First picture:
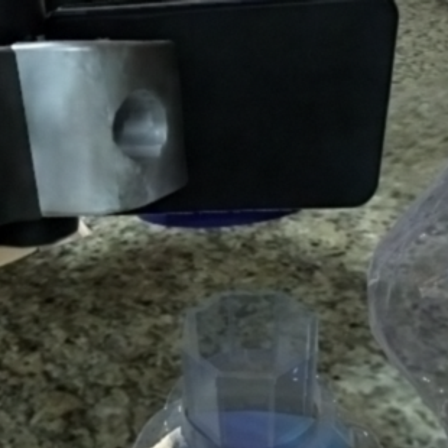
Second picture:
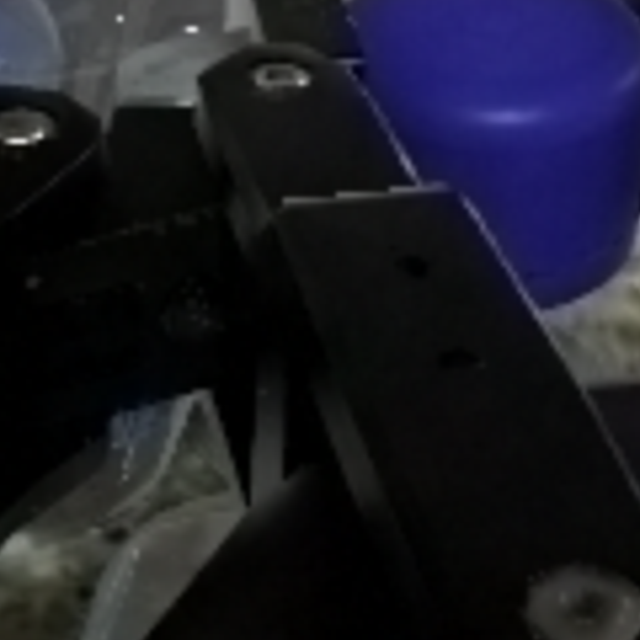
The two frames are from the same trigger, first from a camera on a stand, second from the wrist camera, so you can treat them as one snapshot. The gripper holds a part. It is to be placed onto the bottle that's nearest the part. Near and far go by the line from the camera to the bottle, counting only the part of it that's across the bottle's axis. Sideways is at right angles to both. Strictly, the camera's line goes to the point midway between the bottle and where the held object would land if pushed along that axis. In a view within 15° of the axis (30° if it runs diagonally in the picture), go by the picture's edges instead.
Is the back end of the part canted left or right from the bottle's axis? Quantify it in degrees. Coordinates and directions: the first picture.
left, 2 degrees
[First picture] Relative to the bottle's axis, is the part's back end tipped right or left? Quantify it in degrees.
left, 2 degrees
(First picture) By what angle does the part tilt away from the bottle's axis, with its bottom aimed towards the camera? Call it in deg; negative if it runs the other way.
15
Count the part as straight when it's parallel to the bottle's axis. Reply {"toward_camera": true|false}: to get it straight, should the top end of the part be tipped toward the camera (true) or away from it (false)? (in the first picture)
{"toward_camera": true}
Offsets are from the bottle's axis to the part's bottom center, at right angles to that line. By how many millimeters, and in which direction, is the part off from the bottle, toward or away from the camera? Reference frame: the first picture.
10 mm away from the camera
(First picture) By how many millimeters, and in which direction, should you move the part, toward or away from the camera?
10 mm toward the camera
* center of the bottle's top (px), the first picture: [250, 330]
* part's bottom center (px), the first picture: [224, 199]
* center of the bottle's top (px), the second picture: [511, 360]
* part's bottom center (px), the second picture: [477, 219]
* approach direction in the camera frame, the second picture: [-0.22, 0.89, 0.39]
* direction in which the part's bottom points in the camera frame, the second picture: [0.04, 0.90, 0.44]
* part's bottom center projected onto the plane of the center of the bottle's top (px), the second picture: [420, 370]
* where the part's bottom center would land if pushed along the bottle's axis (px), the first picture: [228, 291]
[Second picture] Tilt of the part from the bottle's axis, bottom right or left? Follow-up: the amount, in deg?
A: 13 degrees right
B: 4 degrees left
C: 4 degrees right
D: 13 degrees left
A
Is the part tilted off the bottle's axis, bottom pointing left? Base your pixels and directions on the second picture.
no
